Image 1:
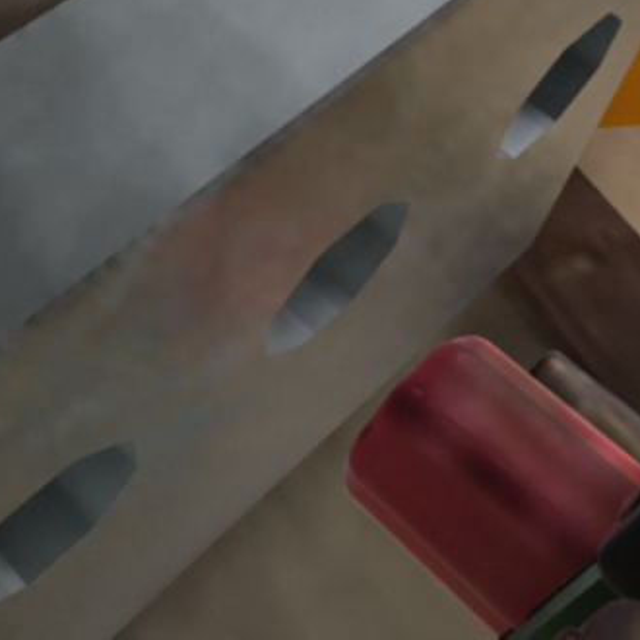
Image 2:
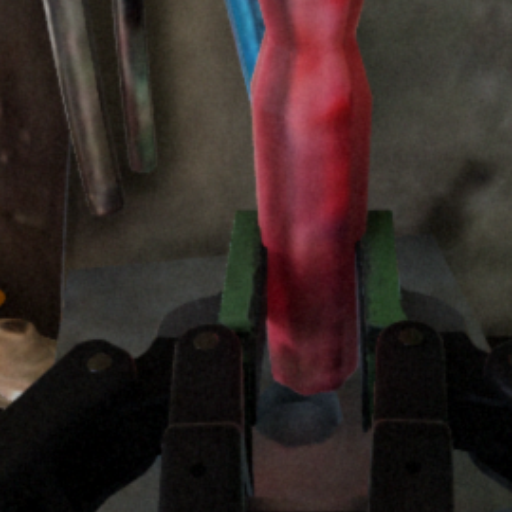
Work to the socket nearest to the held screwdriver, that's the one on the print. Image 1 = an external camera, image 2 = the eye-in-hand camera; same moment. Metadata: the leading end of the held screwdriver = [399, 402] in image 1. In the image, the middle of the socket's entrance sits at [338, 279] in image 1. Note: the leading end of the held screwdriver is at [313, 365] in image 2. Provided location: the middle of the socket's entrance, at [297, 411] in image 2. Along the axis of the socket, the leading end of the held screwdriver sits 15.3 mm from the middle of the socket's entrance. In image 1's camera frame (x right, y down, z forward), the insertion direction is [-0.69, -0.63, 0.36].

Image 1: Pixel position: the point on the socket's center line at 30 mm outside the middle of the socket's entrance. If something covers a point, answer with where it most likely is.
[532, 456]
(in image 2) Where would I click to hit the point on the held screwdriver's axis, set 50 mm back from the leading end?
[309, 216]
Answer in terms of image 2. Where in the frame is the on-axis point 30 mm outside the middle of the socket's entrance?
[294, 335]
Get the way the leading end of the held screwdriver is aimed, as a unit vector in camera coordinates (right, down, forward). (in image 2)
[0.00, 0.82, 0.57]
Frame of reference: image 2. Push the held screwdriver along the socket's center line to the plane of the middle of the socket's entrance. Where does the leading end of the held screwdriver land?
[314, 401]
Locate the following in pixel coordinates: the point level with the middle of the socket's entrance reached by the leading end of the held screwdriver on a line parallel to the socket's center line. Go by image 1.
[306, 315]
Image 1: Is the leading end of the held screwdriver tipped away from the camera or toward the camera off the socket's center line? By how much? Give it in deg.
away, 2 degrees
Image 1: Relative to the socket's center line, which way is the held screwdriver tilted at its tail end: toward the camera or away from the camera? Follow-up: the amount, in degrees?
toward, 2 degrees
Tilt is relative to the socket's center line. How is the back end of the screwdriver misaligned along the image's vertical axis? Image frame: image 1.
Tilted up
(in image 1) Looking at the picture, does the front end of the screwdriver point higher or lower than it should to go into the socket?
lower
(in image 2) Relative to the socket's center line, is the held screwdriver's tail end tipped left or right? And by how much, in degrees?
left, 1 degree
